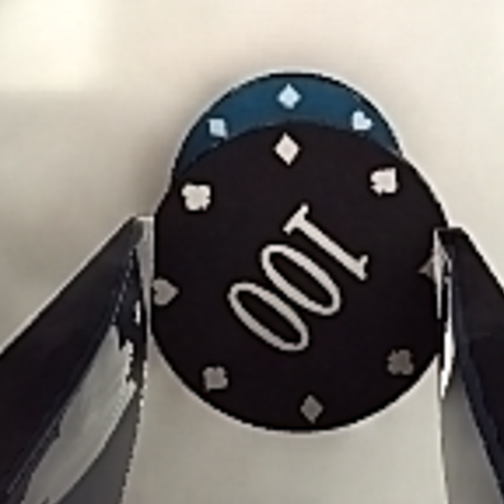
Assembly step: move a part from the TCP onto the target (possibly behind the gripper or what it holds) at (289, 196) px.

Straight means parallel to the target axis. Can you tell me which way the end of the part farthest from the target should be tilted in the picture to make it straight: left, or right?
Right
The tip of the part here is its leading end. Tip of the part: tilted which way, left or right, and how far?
7° to the right
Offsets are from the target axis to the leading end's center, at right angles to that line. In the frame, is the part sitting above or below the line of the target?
Below
